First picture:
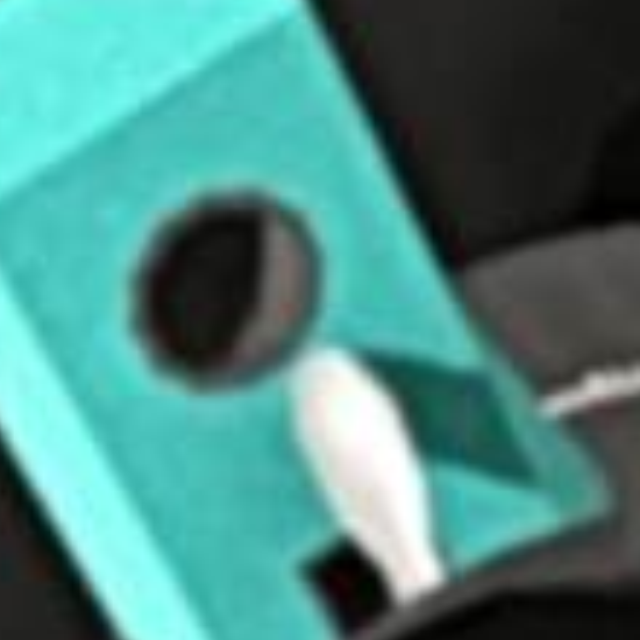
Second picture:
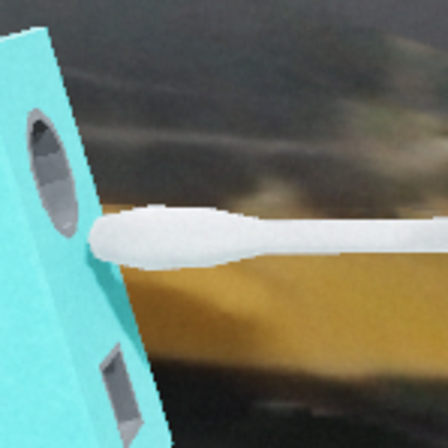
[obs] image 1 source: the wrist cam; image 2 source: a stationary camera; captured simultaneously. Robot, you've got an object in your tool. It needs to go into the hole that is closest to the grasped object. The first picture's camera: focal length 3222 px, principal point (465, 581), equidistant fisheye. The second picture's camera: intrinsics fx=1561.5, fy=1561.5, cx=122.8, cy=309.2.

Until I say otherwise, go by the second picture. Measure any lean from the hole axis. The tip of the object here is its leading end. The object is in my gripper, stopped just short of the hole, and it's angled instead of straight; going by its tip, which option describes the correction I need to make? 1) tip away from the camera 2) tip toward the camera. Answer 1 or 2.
2

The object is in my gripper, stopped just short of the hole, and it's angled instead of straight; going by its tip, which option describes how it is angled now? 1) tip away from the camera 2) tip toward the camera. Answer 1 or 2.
1

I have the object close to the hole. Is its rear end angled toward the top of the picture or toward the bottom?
Bottom

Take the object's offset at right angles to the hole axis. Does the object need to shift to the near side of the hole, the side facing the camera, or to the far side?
near

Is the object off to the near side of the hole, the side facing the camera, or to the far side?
far

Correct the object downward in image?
No

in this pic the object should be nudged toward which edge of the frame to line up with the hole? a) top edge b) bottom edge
a
